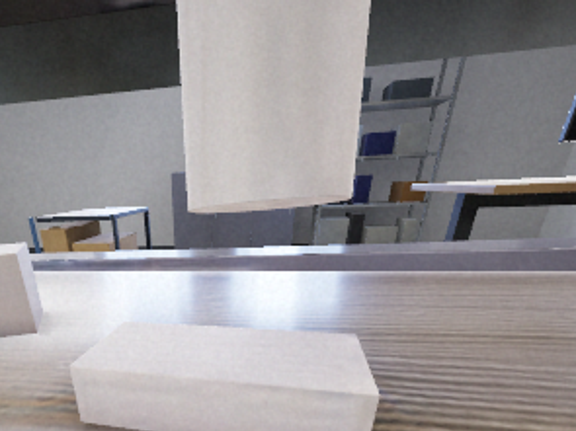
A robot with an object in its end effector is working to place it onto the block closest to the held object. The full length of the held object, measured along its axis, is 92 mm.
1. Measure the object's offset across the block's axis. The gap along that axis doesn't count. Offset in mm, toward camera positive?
-2 mm
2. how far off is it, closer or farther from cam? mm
farther, 2 mm
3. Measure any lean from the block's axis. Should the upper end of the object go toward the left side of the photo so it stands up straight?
No
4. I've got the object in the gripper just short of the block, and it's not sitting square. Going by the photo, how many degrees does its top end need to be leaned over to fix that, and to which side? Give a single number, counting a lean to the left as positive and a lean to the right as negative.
-2°
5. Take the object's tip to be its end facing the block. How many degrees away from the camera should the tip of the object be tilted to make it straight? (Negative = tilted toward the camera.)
6°
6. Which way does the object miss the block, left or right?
right
